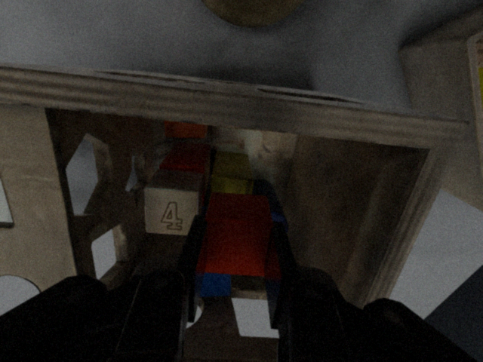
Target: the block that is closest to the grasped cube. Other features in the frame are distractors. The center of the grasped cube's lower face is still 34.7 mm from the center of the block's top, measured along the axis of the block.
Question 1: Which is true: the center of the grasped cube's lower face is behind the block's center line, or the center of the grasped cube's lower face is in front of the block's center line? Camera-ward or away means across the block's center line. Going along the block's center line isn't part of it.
in front
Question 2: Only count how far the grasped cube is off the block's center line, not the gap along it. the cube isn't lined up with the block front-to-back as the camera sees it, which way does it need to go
back, away from the camera
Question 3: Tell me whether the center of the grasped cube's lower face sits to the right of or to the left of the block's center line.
right
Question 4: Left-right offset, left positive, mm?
-4 mm
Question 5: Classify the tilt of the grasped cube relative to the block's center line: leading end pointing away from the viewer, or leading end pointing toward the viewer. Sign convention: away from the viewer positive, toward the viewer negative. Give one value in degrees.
+1
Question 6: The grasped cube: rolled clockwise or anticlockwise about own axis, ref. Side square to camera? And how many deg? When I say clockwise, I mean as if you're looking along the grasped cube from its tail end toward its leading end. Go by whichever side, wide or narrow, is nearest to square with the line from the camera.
clockwise, 2°
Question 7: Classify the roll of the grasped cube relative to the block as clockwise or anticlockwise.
anticlockwise
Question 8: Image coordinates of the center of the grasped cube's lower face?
(237, 217)
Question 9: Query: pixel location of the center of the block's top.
(230, 196)
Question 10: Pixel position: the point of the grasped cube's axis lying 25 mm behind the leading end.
(236, 247)
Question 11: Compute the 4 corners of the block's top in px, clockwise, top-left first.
(211, 175), (254, 179), (248, 216), (207, 212)
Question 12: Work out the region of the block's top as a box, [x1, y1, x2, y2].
[207, 175, 254, 216]
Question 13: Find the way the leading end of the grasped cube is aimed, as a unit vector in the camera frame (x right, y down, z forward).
[0.01, -0.39, 0.92]
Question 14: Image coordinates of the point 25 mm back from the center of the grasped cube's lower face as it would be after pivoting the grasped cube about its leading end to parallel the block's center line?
(239, 247)
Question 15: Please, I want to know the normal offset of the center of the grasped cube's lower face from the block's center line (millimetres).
7 mm
